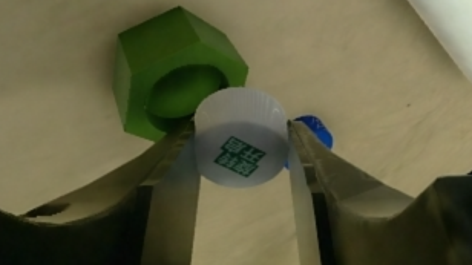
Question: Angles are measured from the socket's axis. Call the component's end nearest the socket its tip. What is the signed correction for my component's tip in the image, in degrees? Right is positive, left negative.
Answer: -21°
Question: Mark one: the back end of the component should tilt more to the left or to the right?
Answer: right
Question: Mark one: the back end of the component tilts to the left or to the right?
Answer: left
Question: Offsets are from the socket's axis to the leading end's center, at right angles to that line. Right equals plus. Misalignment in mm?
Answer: 11.8 mm
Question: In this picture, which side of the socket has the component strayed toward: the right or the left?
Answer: It has strayed toward the right.
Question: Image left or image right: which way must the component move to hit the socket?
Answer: Image left
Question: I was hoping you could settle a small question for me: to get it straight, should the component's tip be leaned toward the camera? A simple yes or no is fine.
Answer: Yes
